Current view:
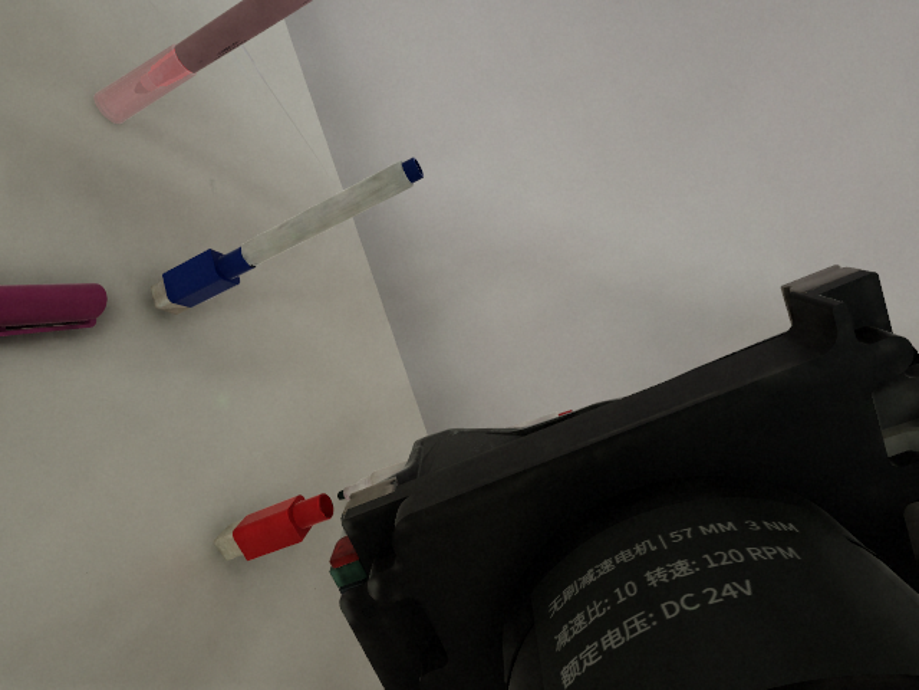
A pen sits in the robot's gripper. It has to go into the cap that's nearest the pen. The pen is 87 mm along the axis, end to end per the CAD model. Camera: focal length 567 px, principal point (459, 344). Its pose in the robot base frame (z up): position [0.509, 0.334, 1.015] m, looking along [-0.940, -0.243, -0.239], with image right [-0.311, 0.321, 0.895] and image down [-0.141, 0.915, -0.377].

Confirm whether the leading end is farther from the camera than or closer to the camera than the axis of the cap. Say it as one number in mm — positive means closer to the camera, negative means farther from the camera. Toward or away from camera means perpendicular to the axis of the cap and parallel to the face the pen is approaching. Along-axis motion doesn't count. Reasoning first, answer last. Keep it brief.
Leading end at (338, 496), cap at (326, 506)
Gap along the axis ≈ 1.7 mm
Pushed straight in, it lands at (334, 498)
Its miss has a component of 9.6 px farther from the camera
Scale that way ≈ 1.56 px/mm
Offset = 9.6 / 1.56 = 6.2 mm
Final answer: -6.2
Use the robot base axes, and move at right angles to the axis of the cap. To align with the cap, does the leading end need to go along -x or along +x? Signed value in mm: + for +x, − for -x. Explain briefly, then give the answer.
Move down in the image ≈ 1.6 mm, along [-0.07, 1.00, 0.00]
Move farther from the camera ≈ -6.2 mm, along [-1.00, -0.07, 0.00]
x: 1.6 × -0.07 + -6.2 × -1.0 = 6.1 mm
Final answer: 6.1
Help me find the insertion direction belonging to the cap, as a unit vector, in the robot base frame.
[0.00, 0.00, -1.00]
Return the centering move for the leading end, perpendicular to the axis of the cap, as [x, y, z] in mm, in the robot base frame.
[6.0, 2.0, 0.0]
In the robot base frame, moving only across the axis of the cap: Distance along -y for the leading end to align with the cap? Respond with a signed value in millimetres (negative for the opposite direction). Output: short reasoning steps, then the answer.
Move down in the image ≈ 1.6 mm, along [-0.07, 1.00, 0.00]
Move farther from the camera ≈ -6.2 mm, along [-1.00, -0.07, 0.00]
y: 1.6 × 1.0 + -6.2 × -0.07 = 2.0 mm
Final answer: -2.0
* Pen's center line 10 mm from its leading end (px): (362, 488)
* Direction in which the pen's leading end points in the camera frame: [-0.91, 0.34, 0.25]
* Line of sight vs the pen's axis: 60°
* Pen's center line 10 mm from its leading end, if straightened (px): (362, 487)
